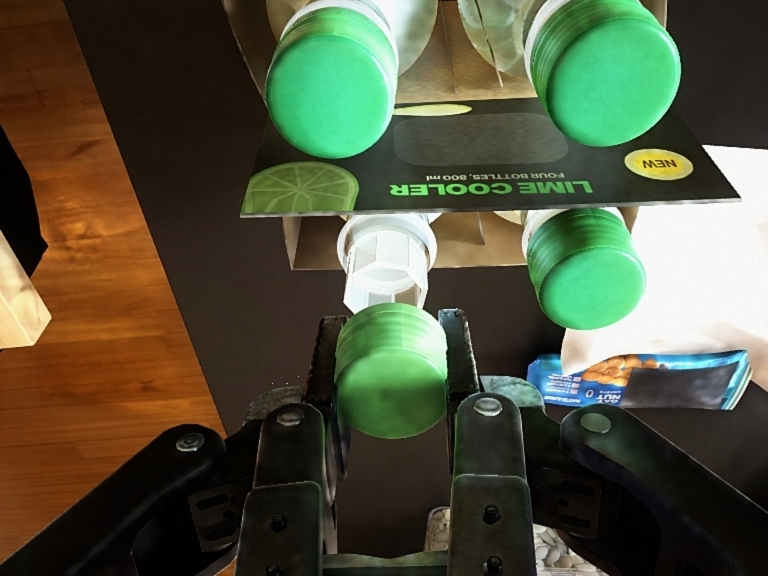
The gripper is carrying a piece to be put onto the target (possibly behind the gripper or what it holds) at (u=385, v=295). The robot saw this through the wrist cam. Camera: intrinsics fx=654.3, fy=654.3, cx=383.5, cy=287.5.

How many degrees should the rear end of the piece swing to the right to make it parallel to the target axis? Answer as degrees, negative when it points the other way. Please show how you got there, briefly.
Leading end at (392, 348)
10 mm back along its center line: (392, 375)
If it were straight, that would be at (391, 379)
The difference has a component of 0.2 px to the right
At about 4.53 px/mm, that's 0.2 / 4.53 = 0.0 mm
Its rear end leans asin(0.0 / 10) = 0° that way
Answer: 0

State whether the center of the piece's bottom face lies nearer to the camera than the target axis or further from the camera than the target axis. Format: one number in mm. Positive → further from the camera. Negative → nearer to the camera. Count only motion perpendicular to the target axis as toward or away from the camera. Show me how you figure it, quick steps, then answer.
Leading end at (392, 348), target at (385, 295)
Gap along the axis ≈ 12.2 mm
Pushed straight on, it lands at (392, 315)
Its miss has a component of 19.6 px further from the camera
Scale that way ≈ 3.16 px/mm
Offset = 19.6 / 3.16 = 6.2 mm
Answer: 6.2

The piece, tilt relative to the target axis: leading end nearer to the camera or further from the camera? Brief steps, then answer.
Leading end at (392, 348)
10 mm back along its center line: (392, 375)
If it were straight, that would be at (391, 379)
The difference has a component of 3.6 px nearer to the camera
At about 3.21 px/mm, that's 3.6 / 3.21 = 1.1 mm
Its rear end leans asin(1.1 / 10) = 6° that way, so its leading end points further from the camera
Answer: Further

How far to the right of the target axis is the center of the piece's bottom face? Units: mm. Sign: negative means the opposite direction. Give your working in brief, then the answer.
Leading end at (392, 348), target at (385, 295)
Gap along the axis ≈ 12.2 mm
Pushed straight on, it lands at (392, 315)
Its miss has a component of 8.1 px to the right
Scale that way ≈ 4.08 px/mm
Offset = 8.1 / 4.08 = 2.0 mm
Answer: 2.0
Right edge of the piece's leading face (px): (447, 350)
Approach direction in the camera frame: [0.02, -0.61, 0.79]
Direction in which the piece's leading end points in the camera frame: [0.02, -0.52, 0.86]
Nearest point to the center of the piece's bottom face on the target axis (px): (384, 328)
